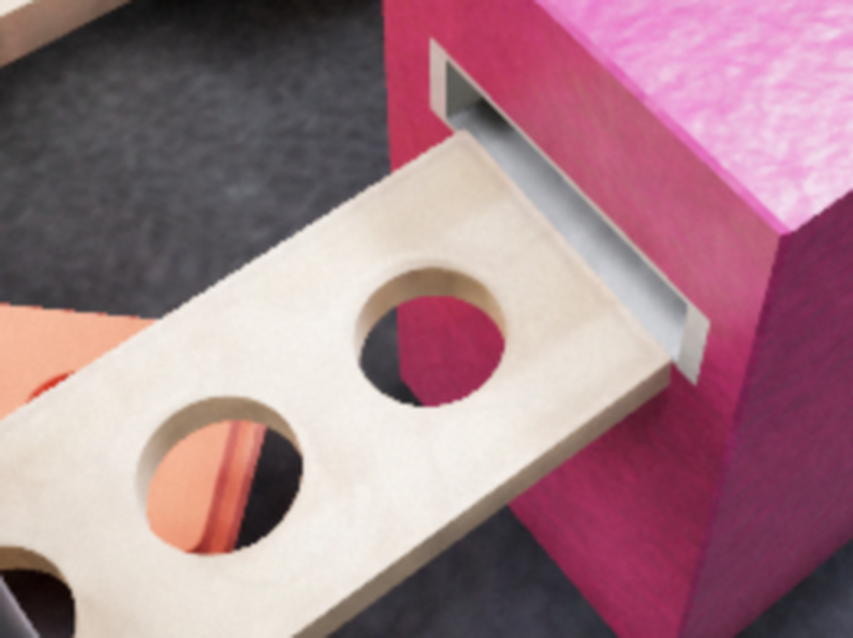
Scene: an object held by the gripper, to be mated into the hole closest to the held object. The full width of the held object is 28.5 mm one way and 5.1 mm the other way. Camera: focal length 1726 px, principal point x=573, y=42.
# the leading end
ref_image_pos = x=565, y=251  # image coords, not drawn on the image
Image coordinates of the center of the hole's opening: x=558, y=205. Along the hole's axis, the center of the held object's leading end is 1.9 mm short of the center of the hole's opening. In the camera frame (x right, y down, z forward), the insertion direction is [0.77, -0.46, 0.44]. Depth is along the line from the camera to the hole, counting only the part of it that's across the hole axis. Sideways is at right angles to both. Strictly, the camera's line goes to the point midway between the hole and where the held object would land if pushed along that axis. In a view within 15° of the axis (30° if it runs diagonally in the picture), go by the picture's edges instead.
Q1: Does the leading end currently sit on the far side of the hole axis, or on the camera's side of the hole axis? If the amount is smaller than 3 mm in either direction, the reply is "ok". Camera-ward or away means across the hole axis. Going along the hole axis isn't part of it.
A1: ok
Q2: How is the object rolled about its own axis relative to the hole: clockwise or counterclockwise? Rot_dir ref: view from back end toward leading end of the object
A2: Clockwise
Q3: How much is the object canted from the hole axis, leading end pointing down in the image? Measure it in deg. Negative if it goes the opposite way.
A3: -1
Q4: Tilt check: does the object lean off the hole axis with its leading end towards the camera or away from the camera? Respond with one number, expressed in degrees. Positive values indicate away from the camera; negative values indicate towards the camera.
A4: -5
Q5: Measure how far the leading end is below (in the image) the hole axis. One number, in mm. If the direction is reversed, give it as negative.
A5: 3.7
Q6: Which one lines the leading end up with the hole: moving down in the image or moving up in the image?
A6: Up
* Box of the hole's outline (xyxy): [446, 57, 688, 362]
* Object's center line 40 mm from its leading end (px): x=158, y=528
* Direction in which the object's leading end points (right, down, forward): [0.79, -0.49, 0.36]
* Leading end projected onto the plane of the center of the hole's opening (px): x=583, y=240
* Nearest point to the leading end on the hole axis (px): x=541, y=216
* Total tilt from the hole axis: 5°
